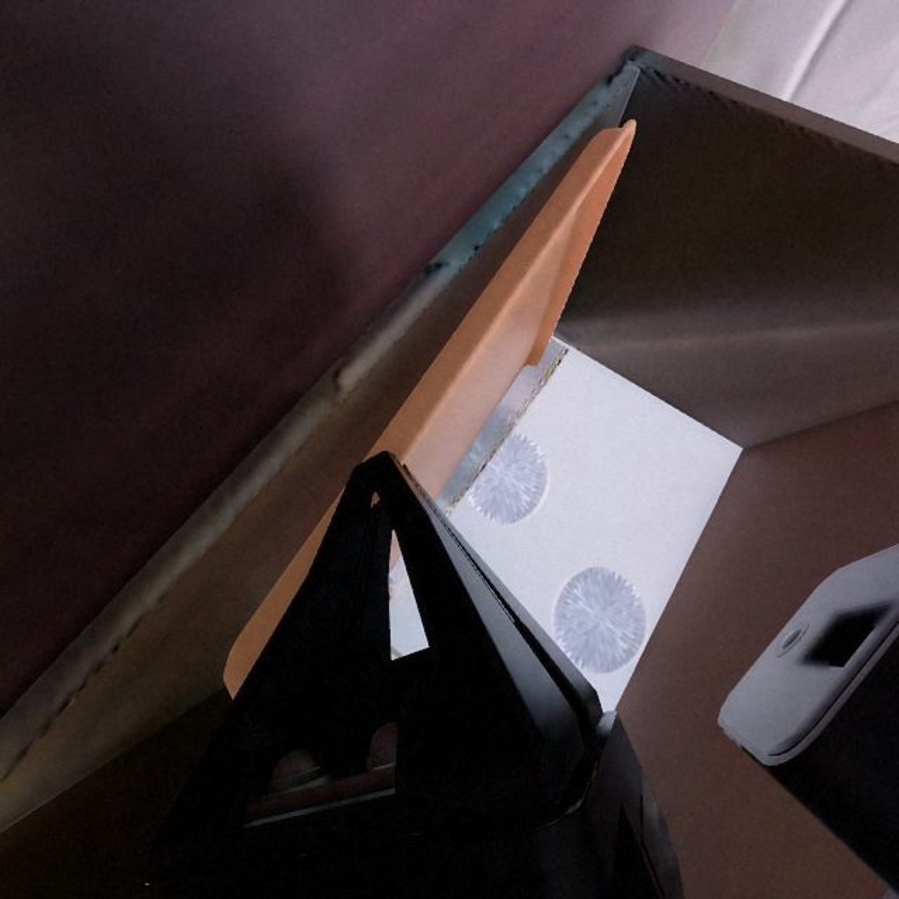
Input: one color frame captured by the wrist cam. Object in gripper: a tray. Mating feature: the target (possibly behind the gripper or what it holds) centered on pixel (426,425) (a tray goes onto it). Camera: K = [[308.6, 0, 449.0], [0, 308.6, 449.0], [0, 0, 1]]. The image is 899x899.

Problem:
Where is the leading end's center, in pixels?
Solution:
(457, 425)

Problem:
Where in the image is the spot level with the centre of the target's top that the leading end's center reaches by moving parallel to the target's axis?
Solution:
(440, 413)

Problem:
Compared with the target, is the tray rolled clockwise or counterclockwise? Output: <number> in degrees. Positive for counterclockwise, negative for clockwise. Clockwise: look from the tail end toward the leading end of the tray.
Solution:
1.9

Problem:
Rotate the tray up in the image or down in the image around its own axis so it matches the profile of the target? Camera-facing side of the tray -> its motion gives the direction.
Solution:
Up

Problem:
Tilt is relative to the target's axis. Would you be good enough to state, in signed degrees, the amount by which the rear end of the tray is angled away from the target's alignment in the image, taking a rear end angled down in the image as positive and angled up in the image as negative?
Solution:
-4.2°

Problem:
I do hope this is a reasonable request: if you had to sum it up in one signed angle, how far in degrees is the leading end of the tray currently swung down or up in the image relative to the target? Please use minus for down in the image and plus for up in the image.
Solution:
-4.2°

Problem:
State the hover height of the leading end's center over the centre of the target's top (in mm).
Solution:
15 mm

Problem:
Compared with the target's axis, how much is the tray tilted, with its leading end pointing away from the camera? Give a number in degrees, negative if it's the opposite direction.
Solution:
1.2

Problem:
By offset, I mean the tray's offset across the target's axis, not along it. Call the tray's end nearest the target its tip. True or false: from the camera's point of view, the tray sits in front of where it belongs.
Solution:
False

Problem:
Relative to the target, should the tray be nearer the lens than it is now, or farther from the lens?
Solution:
Nearer

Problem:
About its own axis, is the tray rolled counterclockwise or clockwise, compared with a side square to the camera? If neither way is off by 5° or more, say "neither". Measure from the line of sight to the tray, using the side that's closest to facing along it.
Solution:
Clockwise

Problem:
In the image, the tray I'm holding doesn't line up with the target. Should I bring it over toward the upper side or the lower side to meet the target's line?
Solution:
lower

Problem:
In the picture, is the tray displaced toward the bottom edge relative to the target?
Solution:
No

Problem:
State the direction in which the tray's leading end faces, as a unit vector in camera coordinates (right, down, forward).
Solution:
[-0.84, -0.50, 0.19]

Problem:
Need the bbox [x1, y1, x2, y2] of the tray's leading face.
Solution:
[192, 111, 608, 694]

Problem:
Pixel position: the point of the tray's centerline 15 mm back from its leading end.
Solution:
(476, 436)

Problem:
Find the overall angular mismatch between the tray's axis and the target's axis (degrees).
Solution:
4.4°
